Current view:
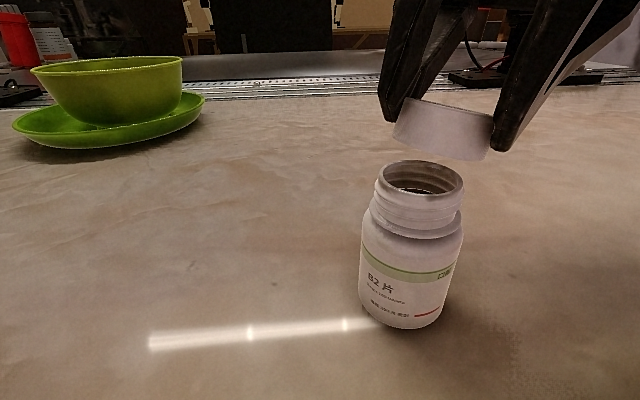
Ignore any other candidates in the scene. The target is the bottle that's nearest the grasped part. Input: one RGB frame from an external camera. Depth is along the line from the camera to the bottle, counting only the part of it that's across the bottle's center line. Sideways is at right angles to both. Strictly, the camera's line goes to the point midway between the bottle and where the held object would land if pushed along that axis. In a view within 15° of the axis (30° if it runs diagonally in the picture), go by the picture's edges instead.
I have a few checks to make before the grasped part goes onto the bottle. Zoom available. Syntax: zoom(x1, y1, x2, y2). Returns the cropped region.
zoom(320, 60, 500, 240)
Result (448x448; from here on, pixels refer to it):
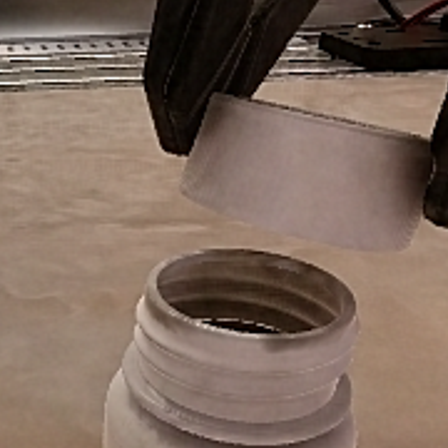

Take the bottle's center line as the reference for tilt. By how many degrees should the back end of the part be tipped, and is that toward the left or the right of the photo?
8.6°, toward the left.

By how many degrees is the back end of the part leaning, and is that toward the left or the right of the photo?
8.6°, toward the right.

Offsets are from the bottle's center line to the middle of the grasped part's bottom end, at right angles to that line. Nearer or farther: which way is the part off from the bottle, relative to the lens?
Farther

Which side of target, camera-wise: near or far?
Far.

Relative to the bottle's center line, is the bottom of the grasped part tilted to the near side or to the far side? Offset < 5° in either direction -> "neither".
near side

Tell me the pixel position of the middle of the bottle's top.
(247, 287)

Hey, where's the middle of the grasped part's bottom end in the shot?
(288, 216)

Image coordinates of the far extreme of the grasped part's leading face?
(286, 200)

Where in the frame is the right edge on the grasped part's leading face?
(407, 247)

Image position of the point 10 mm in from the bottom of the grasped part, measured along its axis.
(319, 128)

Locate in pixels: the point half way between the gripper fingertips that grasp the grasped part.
(298, 144)

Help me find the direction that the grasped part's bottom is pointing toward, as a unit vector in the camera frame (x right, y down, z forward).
[-0.19, 0.90, 0.40]

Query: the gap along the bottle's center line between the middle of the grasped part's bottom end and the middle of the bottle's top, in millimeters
4.6

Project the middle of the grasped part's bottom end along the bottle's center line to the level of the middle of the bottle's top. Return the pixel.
(281, 252)

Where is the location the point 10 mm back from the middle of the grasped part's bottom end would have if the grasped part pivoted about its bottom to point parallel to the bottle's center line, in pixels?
(305, 129)
